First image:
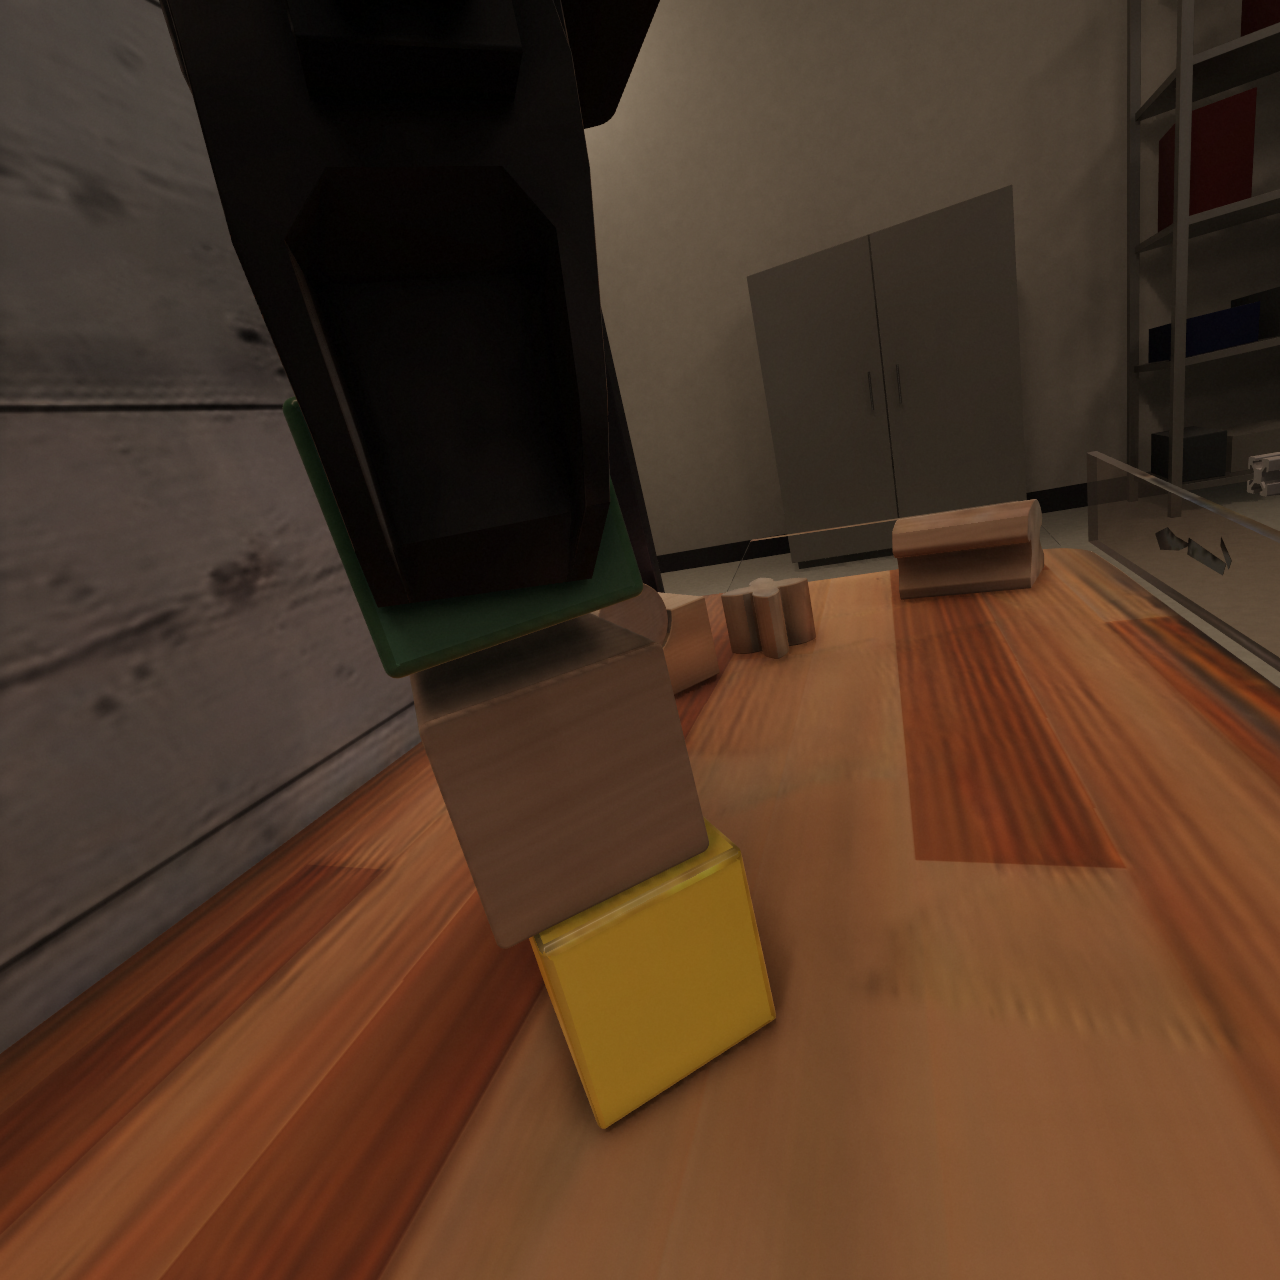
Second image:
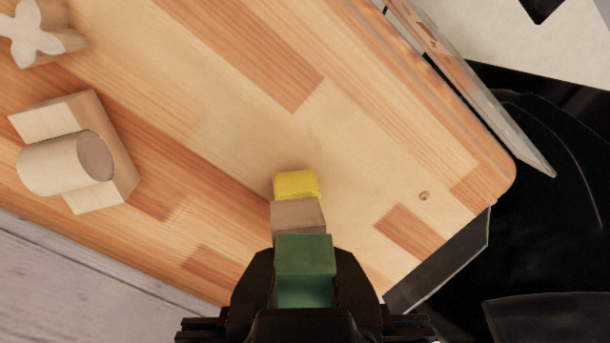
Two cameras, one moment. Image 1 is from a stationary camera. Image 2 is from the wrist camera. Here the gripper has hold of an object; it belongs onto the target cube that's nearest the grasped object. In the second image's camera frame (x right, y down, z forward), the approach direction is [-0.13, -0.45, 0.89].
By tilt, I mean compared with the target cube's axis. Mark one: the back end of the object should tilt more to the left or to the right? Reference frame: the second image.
right
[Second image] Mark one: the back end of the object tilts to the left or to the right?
left
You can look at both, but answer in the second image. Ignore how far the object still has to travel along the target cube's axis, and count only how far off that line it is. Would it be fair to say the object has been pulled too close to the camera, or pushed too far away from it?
pushed
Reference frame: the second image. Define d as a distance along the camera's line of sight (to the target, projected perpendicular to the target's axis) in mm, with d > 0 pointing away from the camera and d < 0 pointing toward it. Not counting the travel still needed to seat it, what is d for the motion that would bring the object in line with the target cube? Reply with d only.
-0.6
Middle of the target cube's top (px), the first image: (520, 653)
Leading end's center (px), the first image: (511, 628)
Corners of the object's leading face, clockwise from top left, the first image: (402, 656), (588, 593), (650, 593), (388, 684)
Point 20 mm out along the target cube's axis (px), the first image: (475, 504)
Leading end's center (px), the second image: (304, 253)
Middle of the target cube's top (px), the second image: (300, 248)
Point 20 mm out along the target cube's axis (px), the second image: (304, 275)
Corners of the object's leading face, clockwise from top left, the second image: (276, 232), (332, 232), (330, 273), (279, 273)
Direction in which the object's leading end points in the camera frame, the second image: [0.00, -0.47, 0.88]
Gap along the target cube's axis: 4.0 mm
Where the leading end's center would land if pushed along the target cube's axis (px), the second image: (303, 248)
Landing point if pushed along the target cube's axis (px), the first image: (520, 657)
